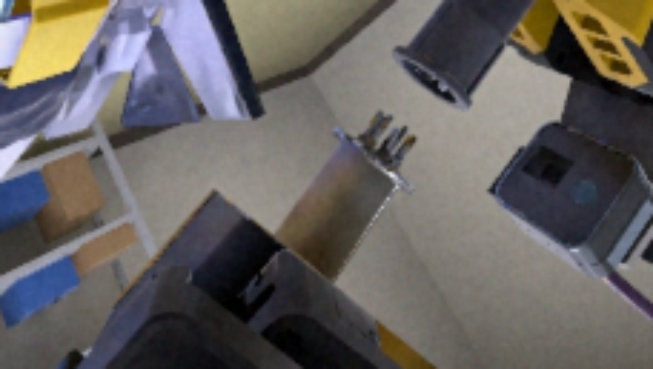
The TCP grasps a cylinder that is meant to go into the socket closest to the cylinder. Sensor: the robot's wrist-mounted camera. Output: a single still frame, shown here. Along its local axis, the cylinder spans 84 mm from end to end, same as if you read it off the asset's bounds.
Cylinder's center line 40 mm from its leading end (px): (316, 239)
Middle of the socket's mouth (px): (428, 81)
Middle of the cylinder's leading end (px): (398, 124)
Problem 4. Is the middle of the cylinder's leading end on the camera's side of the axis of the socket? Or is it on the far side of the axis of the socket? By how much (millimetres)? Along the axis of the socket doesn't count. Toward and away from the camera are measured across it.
Hard to tell from this view: probably between 22 mm to the camera's side and 1 mm to the camera's side. A closer look or another angle would help.
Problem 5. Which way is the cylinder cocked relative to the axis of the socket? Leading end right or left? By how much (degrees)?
Left, 2°
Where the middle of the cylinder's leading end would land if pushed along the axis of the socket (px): (434, 76)
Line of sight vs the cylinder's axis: 81°
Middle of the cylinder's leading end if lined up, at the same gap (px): (394, 126)
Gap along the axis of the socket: 18 mm
